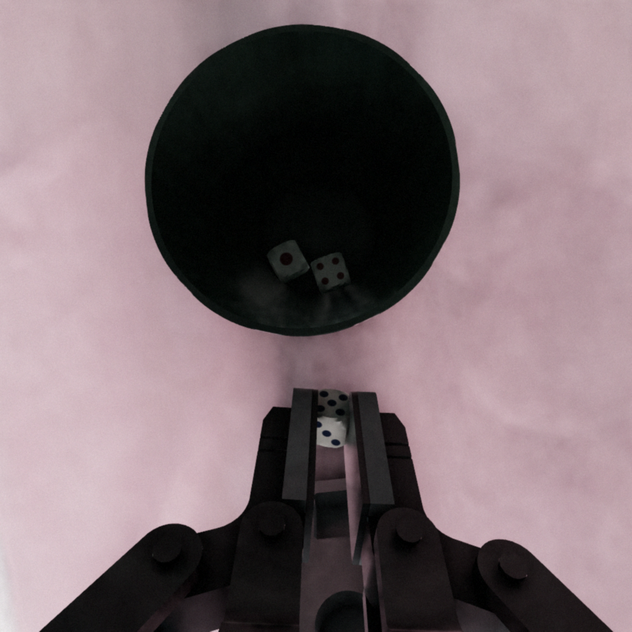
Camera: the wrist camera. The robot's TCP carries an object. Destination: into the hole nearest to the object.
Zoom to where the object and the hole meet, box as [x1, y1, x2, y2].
[230, 350, 440, 560]
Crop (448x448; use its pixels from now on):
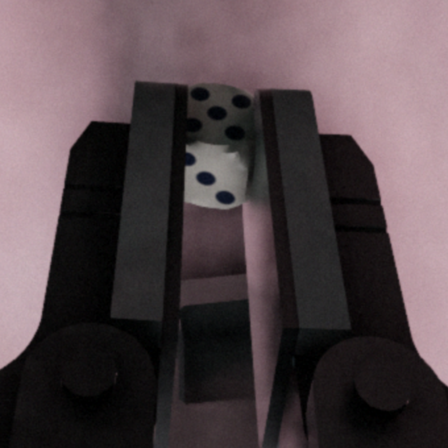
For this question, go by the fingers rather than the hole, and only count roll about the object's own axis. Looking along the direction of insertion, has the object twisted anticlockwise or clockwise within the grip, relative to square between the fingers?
clockwise
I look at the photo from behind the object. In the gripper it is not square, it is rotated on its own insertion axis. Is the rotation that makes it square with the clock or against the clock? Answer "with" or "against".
against
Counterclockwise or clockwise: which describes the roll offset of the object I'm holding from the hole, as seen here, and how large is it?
Clockwise, 12°.
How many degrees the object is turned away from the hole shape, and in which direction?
12° clockwise
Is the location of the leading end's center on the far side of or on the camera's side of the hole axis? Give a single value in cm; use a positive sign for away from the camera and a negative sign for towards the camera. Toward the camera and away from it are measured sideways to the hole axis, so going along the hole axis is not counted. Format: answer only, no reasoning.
0.17
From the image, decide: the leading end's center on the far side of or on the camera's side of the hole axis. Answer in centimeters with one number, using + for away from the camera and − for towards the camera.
0.17
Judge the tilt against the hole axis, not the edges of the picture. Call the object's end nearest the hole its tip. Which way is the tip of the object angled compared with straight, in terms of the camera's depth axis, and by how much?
Away from the camera, 5°
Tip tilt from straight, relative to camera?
5° away from the camera.
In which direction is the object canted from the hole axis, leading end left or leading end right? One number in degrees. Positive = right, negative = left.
-11
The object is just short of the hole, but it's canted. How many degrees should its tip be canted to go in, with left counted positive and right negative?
-11°
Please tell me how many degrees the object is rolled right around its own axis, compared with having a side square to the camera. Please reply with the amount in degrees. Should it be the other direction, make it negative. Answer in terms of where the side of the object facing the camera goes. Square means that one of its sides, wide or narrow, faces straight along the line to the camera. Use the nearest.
-5
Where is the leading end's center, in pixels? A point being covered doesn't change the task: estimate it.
(210, 175)
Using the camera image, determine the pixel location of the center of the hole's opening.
(234, 347)
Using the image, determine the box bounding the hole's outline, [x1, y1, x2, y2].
[177, 295, 297, 404]
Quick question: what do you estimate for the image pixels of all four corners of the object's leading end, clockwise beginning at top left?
(176, 136), (259, 151), (247, 217), (158, 200)
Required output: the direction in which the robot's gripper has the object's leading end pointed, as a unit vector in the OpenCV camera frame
[-0.06, 0.82, 0.57]
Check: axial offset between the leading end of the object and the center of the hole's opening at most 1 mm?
no
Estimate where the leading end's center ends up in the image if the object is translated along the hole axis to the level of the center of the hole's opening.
(237, 337)
